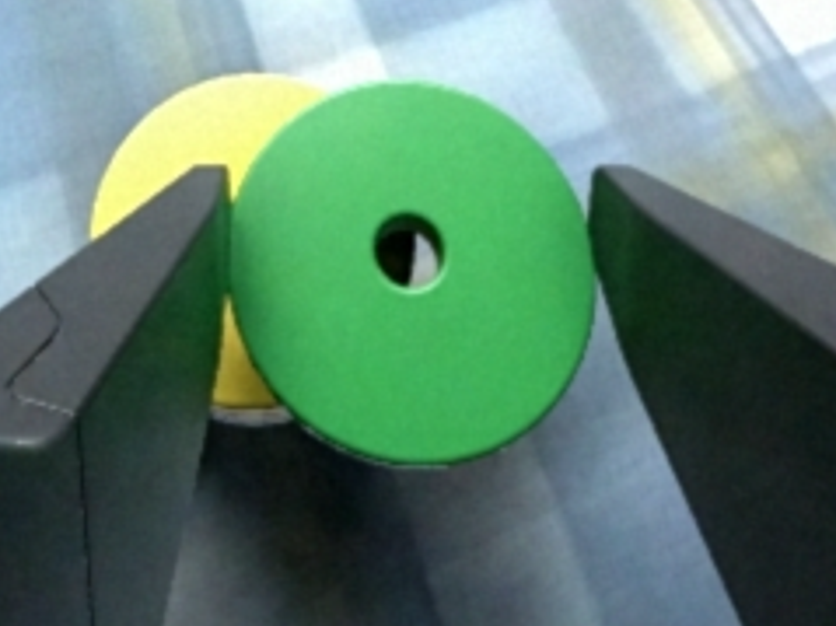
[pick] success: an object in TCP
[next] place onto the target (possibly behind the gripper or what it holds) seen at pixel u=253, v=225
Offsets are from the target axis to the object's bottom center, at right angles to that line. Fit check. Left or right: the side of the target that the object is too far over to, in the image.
Right
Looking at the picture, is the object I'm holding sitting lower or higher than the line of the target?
lower
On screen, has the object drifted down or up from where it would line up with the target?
Down
